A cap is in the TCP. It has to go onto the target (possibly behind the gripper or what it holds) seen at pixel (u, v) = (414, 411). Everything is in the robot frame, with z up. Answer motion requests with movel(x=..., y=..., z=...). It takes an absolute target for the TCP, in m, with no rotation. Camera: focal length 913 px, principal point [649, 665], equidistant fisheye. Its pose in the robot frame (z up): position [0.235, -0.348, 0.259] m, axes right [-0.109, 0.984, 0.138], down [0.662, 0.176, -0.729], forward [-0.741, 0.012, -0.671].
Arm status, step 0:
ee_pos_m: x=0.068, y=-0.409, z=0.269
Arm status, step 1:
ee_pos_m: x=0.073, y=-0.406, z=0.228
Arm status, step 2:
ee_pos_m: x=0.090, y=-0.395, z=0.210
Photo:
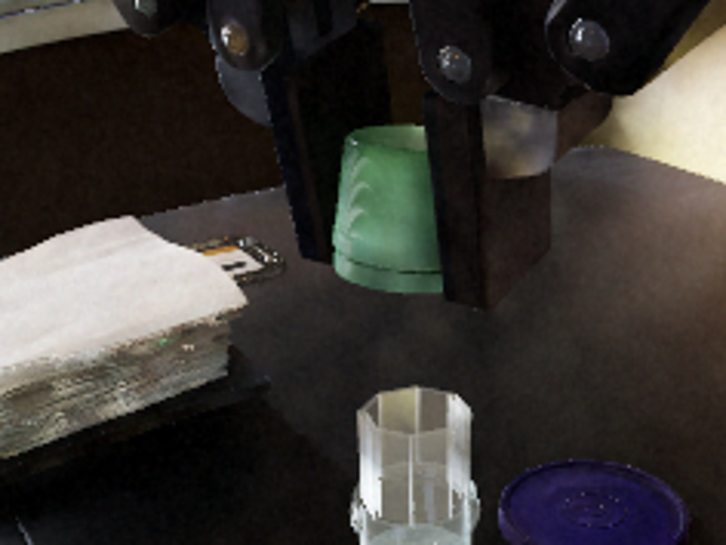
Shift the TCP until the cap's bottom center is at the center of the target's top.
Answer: movel(x=0.089, y=-0.394, z=0.183)

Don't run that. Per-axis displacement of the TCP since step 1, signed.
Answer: x=0.017, y=0.011, z=-0.018

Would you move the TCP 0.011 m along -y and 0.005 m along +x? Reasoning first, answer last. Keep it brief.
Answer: Now at x=0.090, y=-0.395, z=0.210
Move by x=0.005, y=-0.011, z=0.000
x: 0.090 + 0.005 = 0.095
y: -0.395 - 0.011 = -0.406
z: 0.210 + 0.000 = 0.210
=> movel(x=0.095, y=-0.406, z=0.210)
